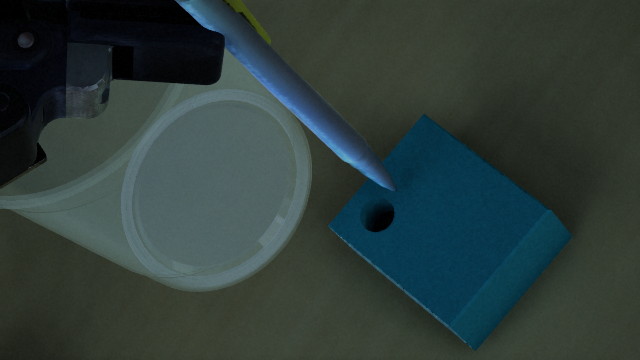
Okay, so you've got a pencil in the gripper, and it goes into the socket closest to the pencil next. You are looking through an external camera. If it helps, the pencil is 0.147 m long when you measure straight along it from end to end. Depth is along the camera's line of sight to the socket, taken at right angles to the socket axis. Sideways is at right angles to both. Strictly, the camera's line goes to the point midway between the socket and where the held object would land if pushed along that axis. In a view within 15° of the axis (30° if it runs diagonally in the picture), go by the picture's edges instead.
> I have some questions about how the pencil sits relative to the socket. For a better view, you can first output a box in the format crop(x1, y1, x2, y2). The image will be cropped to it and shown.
crop(360, 140, 480, 260)
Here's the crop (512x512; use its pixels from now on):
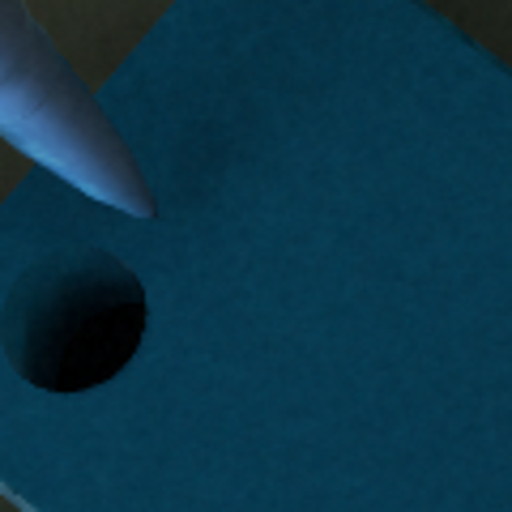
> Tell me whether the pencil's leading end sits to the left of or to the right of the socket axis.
Right
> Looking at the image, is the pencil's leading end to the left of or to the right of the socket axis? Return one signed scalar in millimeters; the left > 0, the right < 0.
-8.6
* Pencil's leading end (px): x=152, y=214
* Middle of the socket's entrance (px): x=73, y=319
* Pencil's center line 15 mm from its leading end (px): x=67, y=130
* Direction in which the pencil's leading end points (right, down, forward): [0.40, 0.37, 0.84]
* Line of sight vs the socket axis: 30 degrees
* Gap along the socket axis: 1.3 mm
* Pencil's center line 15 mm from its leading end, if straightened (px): x=72, y=130
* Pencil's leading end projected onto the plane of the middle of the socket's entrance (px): x=159, y=222
